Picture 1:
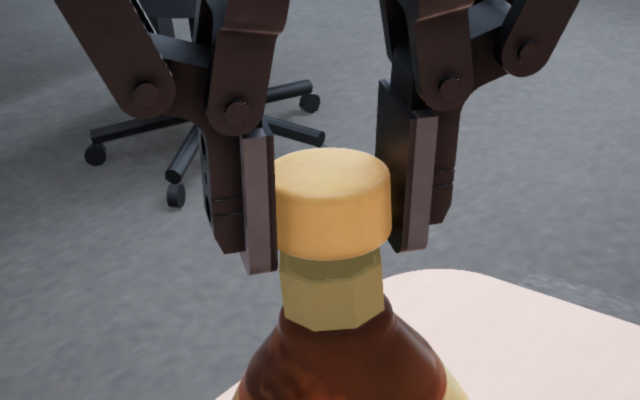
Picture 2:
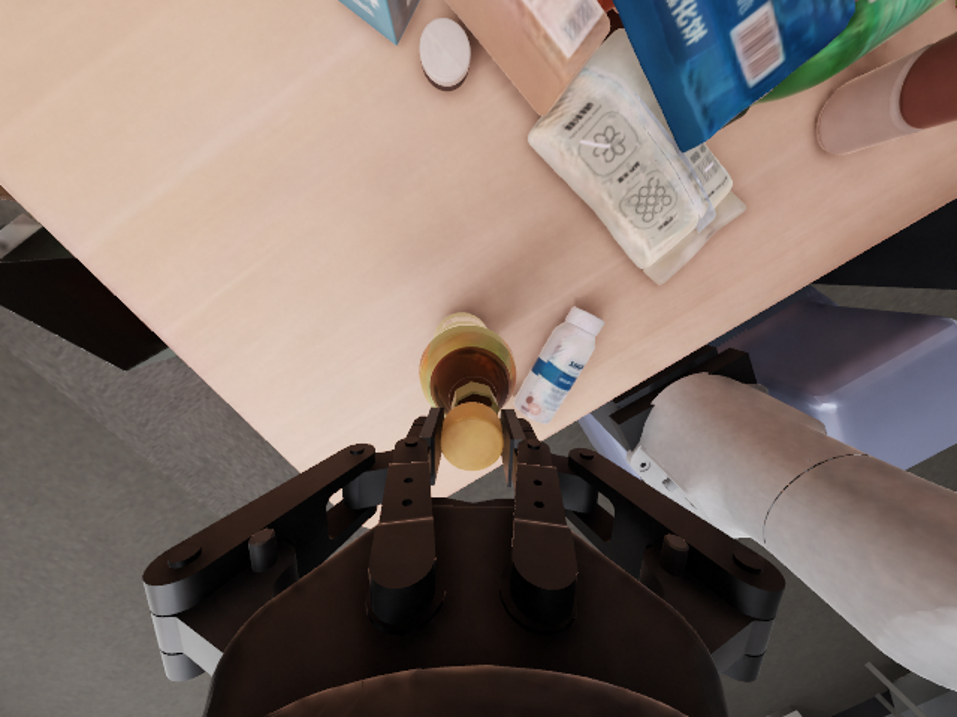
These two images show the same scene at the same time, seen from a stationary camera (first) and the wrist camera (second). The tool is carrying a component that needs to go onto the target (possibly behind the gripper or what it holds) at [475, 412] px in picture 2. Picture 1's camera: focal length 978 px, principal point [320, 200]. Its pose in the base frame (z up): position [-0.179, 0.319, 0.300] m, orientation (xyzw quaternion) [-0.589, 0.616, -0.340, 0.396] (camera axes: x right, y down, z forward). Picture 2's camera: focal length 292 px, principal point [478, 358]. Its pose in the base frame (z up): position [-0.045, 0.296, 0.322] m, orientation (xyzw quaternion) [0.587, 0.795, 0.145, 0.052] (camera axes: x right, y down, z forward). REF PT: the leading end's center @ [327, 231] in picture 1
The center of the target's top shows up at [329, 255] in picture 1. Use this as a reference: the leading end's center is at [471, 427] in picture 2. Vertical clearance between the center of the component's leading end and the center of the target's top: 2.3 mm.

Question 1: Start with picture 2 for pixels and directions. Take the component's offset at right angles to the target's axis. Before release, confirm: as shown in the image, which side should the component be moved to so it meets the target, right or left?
Right
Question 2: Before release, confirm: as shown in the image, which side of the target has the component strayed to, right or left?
Left
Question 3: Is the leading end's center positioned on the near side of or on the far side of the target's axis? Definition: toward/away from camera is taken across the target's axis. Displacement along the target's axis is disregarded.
far side
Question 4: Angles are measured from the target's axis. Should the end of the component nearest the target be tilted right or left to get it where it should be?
left
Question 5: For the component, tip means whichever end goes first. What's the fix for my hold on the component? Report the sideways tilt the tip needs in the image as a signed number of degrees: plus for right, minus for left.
-4°
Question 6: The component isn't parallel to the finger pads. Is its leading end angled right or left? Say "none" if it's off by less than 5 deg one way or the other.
none
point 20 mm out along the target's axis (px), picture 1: [322, 180]
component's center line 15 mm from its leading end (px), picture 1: [326, 175]
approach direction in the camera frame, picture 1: [0.09, 0.89, 0.45]
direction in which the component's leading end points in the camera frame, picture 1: [0.03, 0.90, 0.43]
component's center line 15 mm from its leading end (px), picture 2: [471, 444]
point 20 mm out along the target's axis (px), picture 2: [479, 433]
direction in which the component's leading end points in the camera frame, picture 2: [-0.02, -0.30, 0.95]
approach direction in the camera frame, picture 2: [-0.09, -0.29, 0.95]
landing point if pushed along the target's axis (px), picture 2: [471, 425]
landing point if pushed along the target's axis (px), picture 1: [328, 239]
